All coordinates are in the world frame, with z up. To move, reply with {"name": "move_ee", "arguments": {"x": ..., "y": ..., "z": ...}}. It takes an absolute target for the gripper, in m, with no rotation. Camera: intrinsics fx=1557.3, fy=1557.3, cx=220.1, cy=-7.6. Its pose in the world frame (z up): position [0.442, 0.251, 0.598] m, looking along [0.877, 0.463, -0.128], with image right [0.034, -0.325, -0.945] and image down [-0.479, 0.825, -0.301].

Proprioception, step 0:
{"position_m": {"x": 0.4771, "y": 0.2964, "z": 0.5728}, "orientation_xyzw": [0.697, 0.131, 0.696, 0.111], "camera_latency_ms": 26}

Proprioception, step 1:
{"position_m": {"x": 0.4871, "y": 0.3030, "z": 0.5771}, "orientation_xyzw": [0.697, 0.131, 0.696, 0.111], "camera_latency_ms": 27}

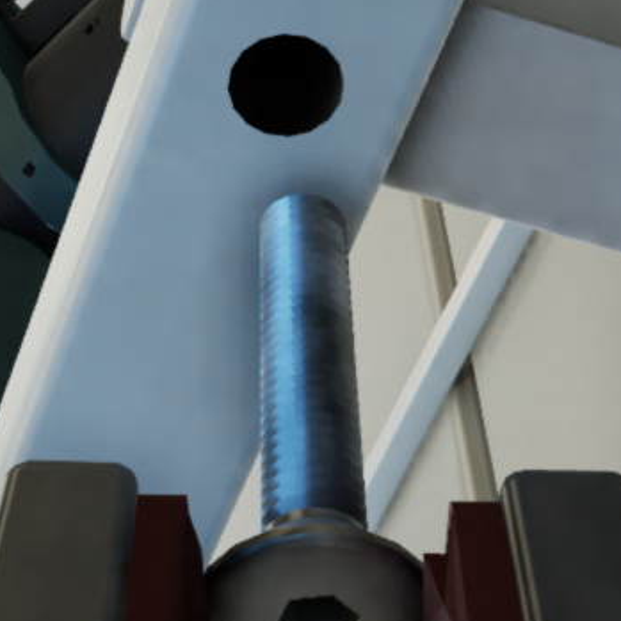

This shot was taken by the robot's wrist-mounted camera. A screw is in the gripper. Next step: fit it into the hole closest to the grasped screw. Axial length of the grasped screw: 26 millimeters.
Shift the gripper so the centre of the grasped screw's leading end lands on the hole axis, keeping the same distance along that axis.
{"name": "move_ee", "arguments": {"x": 0.4876, "y": 0.2965, "z": 0.5804}}
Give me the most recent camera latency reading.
27 ms
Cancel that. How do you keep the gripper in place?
{"name": "move_ee", "arguments": {"x": 0.4871, "y": 0.3030, "z": 0.5771}}
